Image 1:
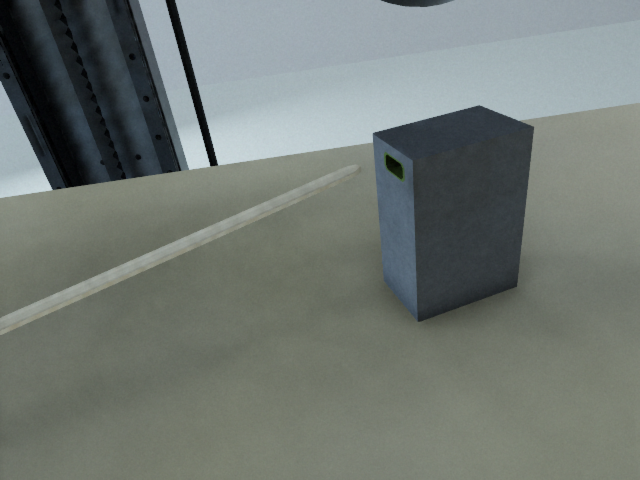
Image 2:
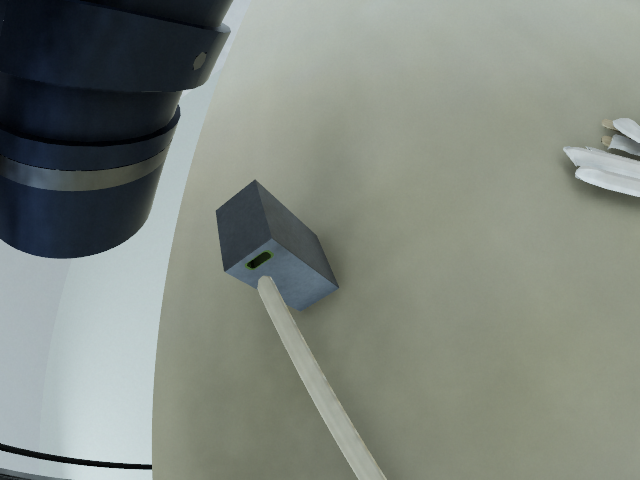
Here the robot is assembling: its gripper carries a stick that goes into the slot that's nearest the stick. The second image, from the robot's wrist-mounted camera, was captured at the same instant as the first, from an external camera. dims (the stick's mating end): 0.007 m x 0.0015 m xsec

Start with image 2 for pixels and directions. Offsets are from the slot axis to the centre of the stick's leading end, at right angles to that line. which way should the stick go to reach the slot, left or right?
right
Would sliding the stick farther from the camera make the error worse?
No
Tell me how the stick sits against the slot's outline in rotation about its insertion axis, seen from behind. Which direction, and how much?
Counterclockwise, 8 degrees
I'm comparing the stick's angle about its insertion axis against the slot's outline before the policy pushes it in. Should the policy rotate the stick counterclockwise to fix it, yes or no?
No.
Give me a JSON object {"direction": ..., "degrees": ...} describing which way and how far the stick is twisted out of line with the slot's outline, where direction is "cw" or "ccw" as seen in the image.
{"direction": "ccw", "degrees": 8}
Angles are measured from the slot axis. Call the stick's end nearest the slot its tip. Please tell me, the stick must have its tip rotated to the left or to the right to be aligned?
To the right.
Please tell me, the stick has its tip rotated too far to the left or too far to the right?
Too far to the left.
